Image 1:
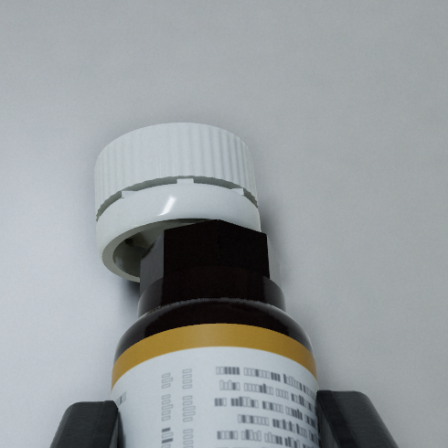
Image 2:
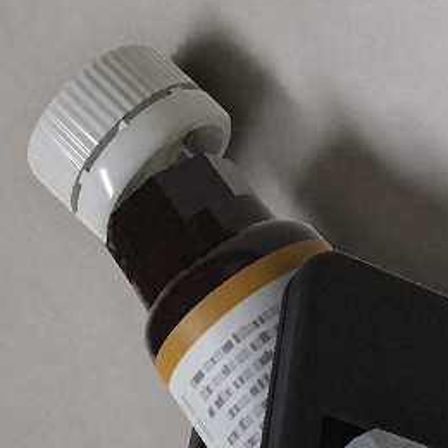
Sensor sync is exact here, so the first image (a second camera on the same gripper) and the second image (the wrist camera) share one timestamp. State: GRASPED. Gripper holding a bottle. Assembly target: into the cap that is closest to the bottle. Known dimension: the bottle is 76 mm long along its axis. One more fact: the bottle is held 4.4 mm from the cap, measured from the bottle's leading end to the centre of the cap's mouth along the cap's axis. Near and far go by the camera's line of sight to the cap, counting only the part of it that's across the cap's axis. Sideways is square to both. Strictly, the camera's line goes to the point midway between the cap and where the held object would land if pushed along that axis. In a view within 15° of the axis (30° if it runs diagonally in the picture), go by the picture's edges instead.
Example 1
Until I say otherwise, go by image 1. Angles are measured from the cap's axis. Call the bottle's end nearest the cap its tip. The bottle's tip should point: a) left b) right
a
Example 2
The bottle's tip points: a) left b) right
b
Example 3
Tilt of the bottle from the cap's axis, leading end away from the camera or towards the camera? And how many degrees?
away, 10.3°
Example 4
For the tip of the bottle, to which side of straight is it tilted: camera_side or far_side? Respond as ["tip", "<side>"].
["tip", "far_side"]
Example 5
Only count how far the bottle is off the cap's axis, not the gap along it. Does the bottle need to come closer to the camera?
No.
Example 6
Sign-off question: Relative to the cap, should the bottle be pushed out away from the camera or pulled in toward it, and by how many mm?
Out away from the camera, 7 mm
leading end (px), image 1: (210, 260)
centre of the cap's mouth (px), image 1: (180, 253)
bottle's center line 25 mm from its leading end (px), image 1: (216, 444)
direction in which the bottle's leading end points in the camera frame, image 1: [-0.04, -0.77, 0.63]
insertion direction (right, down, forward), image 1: [-0.09, -0.87, 0.48]
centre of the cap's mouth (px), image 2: (170, 180)
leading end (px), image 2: (168, 202)
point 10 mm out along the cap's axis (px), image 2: (225, 232)
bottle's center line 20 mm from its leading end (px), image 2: (263, 332)
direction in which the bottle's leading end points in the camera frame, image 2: [-0.59, -0.72, 0.36]
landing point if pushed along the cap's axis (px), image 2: (143, 178)
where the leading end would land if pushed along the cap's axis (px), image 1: (207, 230)
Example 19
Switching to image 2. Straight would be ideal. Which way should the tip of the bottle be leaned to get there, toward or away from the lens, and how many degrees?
Toward the lens, 4.9°
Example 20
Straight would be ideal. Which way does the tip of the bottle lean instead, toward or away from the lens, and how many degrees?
Away from the lens, 4.9°
